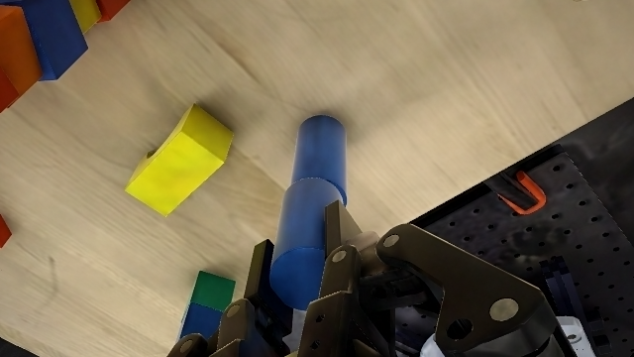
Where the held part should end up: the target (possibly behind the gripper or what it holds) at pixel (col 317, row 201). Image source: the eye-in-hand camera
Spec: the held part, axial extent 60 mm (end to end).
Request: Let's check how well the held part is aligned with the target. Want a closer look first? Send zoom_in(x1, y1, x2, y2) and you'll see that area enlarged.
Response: zoom_in(150, 97, 410, 357)
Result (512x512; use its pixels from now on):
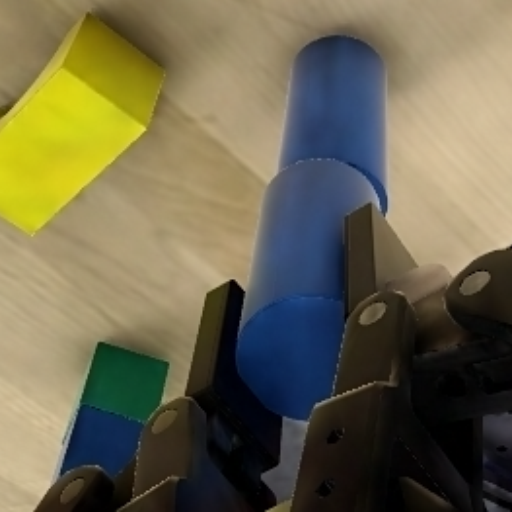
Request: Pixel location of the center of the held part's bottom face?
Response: (320, 212)
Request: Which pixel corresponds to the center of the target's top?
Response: (330, 205)
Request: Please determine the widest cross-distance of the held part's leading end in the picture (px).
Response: 120
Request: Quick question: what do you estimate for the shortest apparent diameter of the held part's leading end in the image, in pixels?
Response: 106
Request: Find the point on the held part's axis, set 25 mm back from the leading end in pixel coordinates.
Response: (317, 265)
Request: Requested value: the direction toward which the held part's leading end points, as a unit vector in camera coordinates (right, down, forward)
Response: [0.02, -0.42, 0.91]
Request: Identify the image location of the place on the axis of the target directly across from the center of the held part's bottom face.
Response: (328, 228)
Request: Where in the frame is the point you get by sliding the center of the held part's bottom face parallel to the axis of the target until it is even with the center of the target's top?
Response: (322, 188)
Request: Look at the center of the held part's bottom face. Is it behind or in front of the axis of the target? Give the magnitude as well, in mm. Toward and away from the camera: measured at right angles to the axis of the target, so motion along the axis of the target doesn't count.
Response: 5.2 mm in front
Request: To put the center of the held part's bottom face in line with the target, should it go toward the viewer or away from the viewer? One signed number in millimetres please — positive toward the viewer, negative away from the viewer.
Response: -5.2
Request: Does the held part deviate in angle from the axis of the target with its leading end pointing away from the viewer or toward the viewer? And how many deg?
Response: 14 degrees away
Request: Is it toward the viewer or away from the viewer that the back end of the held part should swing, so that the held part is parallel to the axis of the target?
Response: away
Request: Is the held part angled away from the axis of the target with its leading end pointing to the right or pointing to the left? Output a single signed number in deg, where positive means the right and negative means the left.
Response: -1
